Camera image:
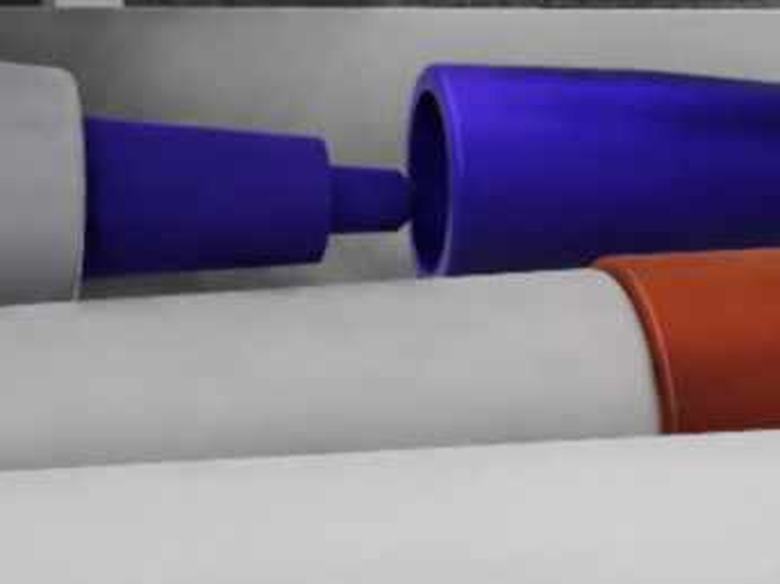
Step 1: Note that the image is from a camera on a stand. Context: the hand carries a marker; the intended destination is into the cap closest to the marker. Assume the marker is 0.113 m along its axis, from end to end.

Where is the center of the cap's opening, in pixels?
(427, 182)
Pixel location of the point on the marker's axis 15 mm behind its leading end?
(188, 198)
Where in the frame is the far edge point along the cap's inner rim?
(408, 183)
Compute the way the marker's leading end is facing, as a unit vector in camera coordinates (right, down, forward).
[0.93, 0.01, 0.38]
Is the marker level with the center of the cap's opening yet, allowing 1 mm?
Yes
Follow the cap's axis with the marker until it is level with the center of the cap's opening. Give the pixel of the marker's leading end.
(435, 200)
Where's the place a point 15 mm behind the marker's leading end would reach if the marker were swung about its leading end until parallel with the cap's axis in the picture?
(187, 205)
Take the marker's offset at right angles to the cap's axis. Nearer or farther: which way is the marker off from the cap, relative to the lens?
Nearer
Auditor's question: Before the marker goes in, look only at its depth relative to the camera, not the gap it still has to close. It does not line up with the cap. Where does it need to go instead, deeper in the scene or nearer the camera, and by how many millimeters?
Deeper in the scene, 2 mm
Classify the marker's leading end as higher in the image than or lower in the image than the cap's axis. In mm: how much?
1 mm lower
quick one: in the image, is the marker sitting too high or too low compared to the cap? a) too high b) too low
b
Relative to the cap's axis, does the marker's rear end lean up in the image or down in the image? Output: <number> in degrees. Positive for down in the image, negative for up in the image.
-1.6
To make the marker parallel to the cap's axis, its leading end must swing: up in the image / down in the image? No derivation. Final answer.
Up
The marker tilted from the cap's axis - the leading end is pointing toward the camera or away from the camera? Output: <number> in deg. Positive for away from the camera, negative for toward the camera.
1.4
